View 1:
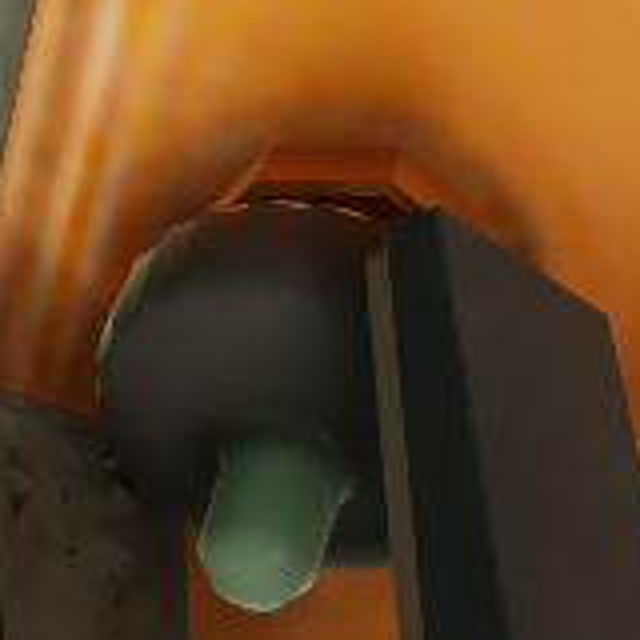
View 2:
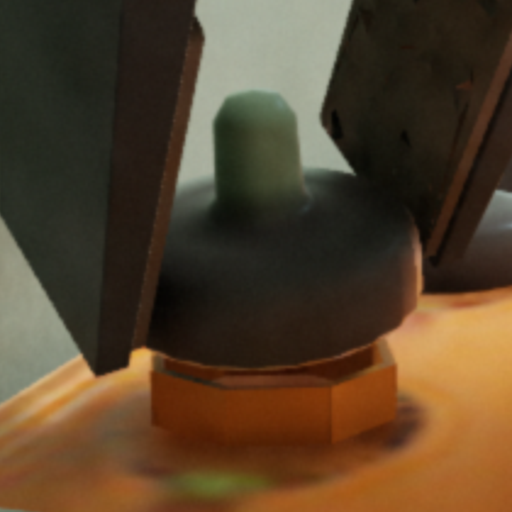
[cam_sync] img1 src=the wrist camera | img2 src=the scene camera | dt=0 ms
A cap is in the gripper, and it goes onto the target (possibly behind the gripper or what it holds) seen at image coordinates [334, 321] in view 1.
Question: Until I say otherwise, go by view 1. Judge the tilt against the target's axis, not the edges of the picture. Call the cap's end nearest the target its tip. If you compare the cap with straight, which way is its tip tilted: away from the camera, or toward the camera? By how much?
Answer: Toward the camera, 11 degrees
